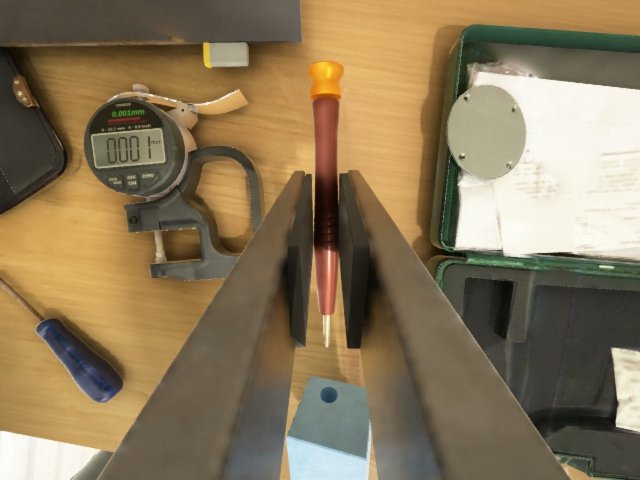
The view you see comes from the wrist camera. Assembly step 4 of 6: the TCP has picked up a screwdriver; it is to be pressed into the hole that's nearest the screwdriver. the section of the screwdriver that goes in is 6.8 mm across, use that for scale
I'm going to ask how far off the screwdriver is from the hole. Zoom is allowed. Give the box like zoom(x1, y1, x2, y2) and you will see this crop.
zoom(230, 230, 420, 420)
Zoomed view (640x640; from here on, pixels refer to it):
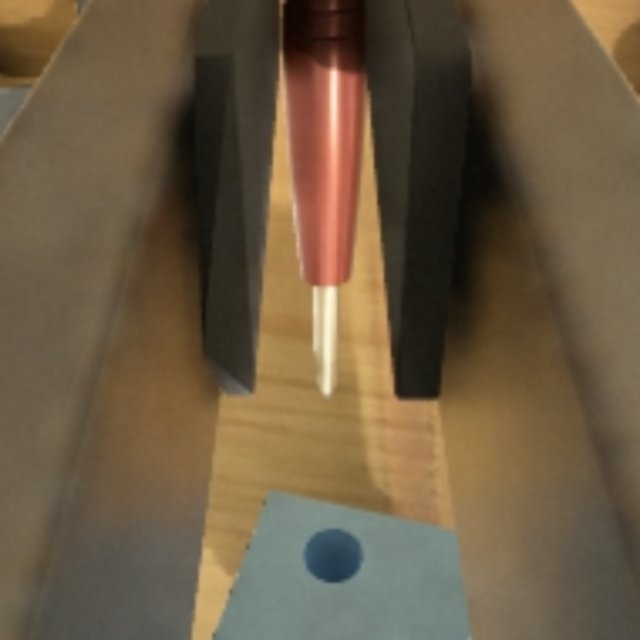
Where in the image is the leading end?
[327, 399]
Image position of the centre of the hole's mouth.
[333, 554]
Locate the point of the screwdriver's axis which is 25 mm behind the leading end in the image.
[326, 234]
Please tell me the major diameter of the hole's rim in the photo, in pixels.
60
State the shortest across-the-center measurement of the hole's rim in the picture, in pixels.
54
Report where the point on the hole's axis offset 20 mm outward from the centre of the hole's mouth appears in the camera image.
[330, 448]
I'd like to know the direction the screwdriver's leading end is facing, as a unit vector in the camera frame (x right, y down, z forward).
[0.01, 0.96, 0.29]
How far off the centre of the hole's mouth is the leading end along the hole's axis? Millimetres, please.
31.5 mm
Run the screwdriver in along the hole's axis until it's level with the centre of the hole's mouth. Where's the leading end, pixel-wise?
[332, 574]
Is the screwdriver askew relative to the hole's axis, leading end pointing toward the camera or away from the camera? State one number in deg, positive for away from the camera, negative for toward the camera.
-1
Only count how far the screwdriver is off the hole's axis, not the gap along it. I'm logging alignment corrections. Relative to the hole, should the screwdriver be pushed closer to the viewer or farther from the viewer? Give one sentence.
It should be pushed farther from the viewer.
